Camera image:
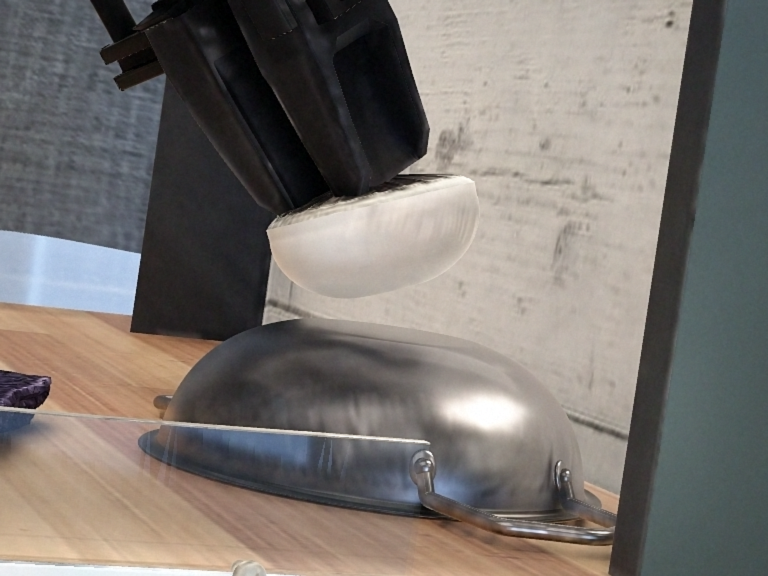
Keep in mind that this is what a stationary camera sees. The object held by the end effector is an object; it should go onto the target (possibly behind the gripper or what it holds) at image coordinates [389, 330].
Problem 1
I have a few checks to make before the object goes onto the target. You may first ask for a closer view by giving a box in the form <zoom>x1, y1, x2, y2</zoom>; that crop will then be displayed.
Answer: <zoom>180, 90, 570, 480</zoom>
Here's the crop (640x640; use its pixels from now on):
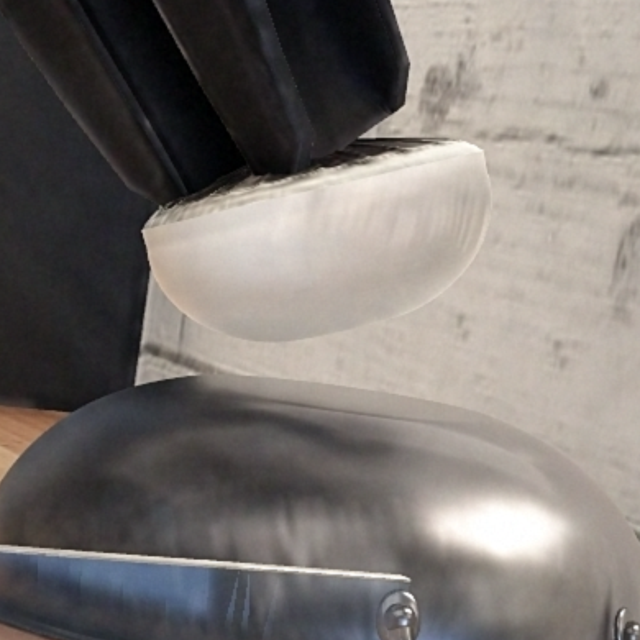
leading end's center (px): [342, 329]
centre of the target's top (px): [344, 395]
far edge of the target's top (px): [346, 382]
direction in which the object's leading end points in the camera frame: [0.21, 0.98, 0.05]
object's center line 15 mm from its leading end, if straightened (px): [358, 214]
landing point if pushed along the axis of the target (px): [333, 392]
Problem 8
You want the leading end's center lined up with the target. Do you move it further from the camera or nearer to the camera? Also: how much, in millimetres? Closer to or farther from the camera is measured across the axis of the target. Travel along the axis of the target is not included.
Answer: Can't tell exactly from this view: probably between 11.0 mm nearer and 1.0 mm further. A closer look or another angle would help.
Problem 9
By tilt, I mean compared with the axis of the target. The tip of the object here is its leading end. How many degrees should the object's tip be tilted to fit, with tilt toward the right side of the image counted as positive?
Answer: -20°
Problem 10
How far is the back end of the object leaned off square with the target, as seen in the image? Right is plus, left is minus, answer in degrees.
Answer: -20°
